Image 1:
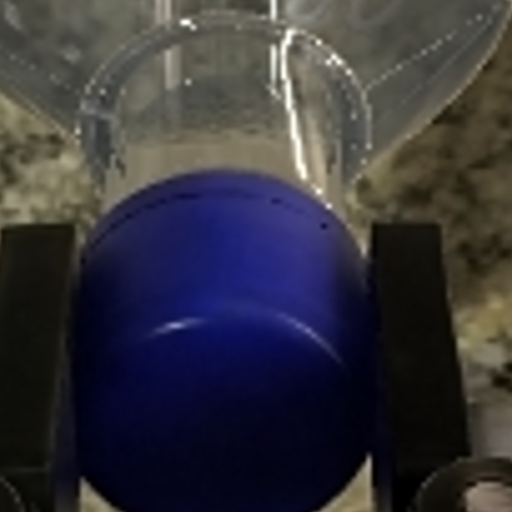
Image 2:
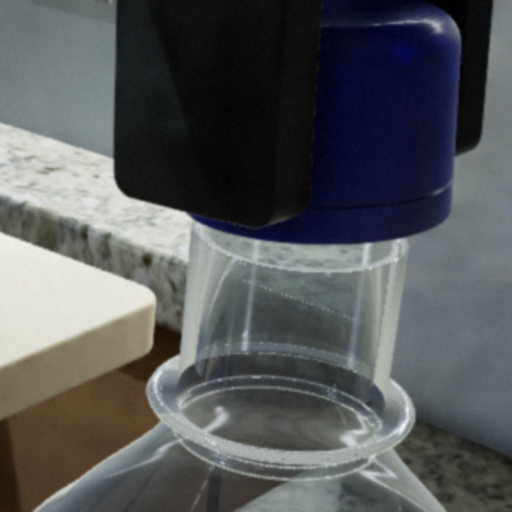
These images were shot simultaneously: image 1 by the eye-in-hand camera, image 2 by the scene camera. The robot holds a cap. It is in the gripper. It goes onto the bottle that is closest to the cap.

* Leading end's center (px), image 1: [220, 295]
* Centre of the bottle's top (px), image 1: [224, 254]
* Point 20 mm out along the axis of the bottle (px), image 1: [225, 388]
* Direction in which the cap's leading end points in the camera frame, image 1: [-0.02, -0.52, 0.85]
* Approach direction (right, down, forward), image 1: [-0.02, -0.59, 0.81]
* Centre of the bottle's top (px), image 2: [299, 235]
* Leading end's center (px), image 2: [314, 206]
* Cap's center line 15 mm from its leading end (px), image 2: [320, 74]
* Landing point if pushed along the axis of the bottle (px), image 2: [310, 241]
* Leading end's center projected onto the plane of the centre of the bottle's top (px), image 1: [220, 268]
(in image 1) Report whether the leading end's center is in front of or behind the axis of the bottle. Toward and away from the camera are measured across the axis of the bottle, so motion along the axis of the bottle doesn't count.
Behind
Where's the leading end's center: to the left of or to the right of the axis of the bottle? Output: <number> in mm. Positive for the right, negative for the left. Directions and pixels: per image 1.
0
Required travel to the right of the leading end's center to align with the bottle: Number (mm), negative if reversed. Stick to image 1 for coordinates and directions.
0
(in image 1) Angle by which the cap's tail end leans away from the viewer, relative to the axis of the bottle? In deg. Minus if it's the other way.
-5
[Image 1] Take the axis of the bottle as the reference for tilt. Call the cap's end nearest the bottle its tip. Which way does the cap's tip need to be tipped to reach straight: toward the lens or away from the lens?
Toward the lens, by 5°.
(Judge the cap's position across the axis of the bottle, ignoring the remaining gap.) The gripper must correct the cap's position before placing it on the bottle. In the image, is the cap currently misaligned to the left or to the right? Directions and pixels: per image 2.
To the right
